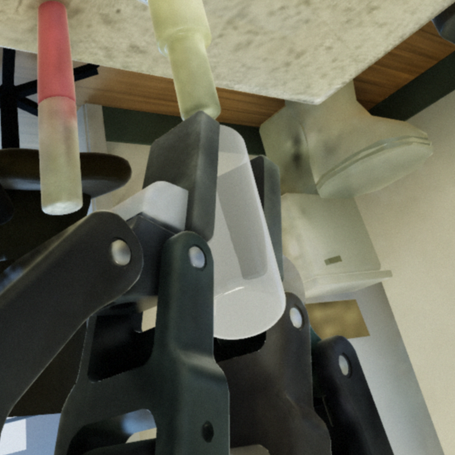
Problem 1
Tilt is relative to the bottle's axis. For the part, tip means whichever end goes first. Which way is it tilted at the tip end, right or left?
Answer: right
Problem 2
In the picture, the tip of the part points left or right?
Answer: right
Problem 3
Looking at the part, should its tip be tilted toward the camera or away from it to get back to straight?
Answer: toward
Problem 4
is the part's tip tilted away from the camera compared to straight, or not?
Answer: yes
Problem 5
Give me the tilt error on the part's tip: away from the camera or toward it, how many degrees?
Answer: Away from the camera, 26°
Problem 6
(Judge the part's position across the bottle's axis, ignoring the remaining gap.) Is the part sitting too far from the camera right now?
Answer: Yes
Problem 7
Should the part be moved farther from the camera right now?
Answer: No
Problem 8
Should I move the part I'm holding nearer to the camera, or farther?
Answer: I should move it nearer.
